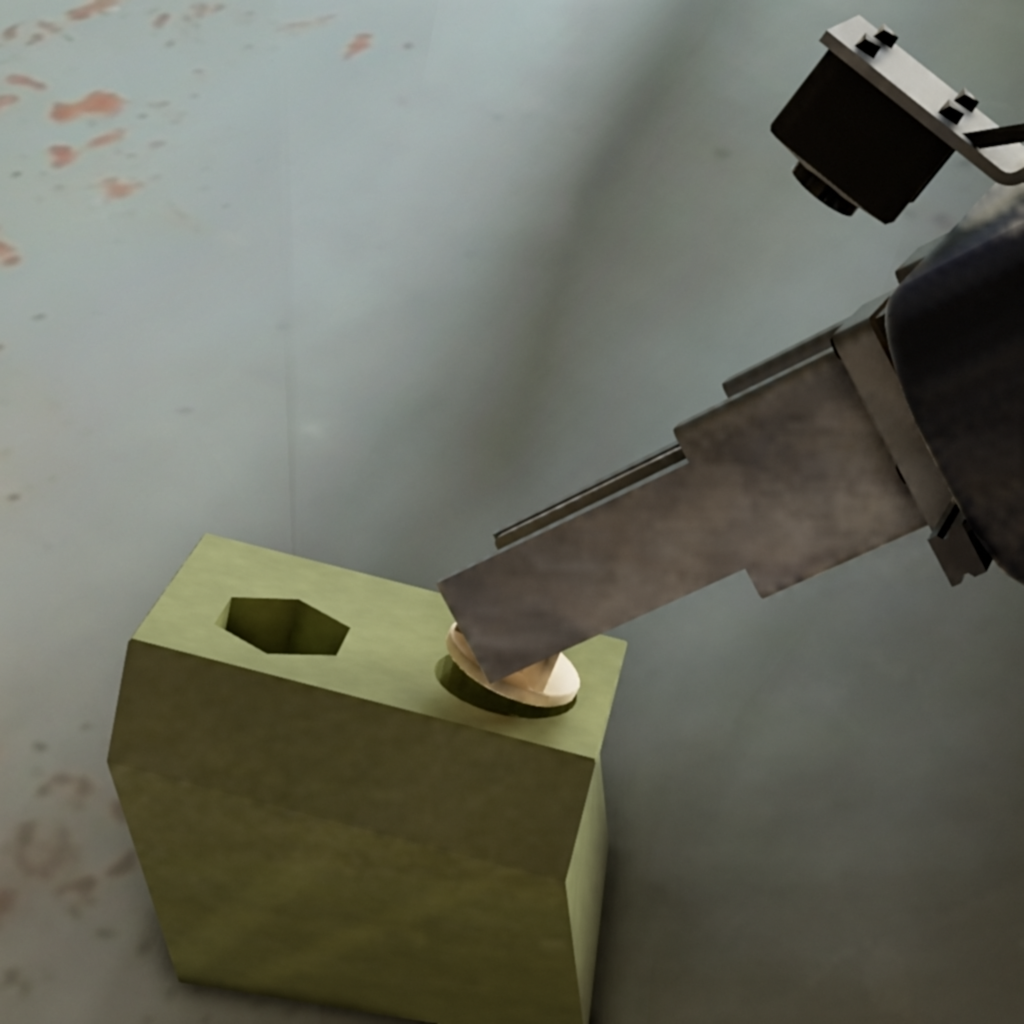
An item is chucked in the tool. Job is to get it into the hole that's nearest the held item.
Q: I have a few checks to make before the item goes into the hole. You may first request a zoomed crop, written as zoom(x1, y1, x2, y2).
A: zoom(360, 560, 670, 870)
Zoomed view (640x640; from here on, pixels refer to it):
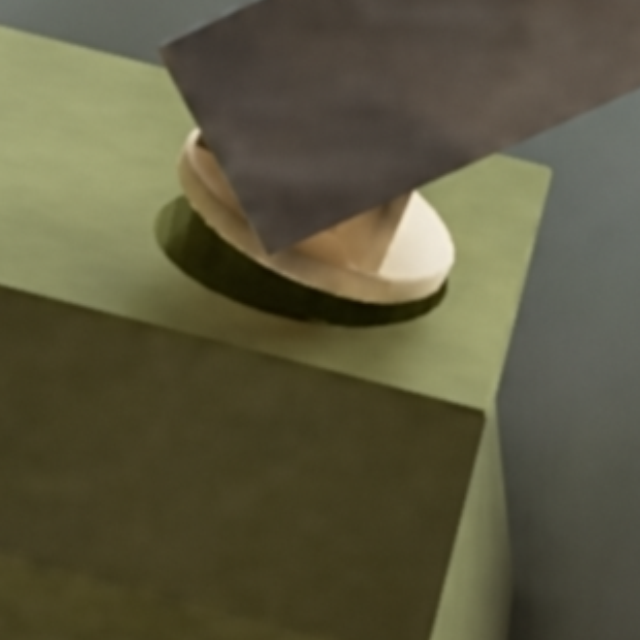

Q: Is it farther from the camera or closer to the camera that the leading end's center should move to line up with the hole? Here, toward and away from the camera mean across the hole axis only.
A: Farther

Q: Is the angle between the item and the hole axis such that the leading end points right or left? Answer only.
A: Left

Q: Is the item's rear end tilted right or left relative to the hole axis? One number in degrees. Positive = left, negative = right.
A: -11
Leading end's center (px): (309, 222)
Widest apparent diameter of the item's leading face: 290 px
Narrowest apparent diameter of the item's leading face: 117 px
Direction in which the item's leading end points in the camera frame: [-0.39, 0.85, 0.35]
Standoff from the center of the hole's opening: 5 mm
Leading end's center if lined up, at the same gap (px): (313, 203)
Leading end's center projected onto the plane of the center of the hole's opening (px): (297, 274)
